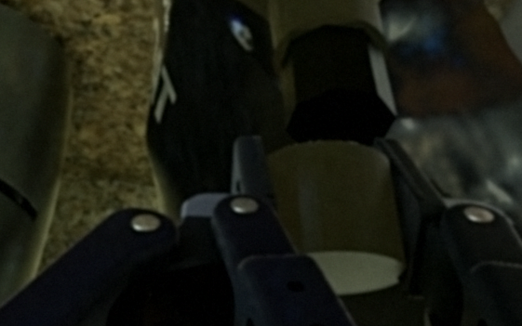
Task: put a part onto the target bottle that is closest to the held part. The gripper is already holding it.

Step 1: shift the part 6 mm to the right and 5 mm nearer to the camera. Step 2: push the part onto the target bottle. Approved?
Not yet. Tilt the part's rear end 9° nearer to the camera, pivoting on its leading end. Then make that move, and guide it straight on.

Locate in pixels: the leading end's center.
(320, 169)

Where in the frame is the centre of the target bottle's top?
(340, 124)

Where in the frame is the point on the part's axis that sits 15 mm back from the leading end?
(327, 229)

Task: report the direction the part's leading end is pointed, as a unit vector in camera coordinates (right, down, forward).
[0.04, -0.83, 0.56]

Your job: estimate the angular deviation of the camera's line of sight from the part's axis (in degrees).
65

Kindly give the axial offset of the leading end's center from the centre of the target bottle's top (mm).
9

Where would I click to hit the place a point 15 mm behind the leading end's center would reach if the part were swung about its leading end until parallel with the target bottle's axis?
(327, 224)

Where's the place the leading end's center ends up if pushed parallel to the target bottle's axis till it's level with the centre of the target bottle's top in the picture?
(317, 139)
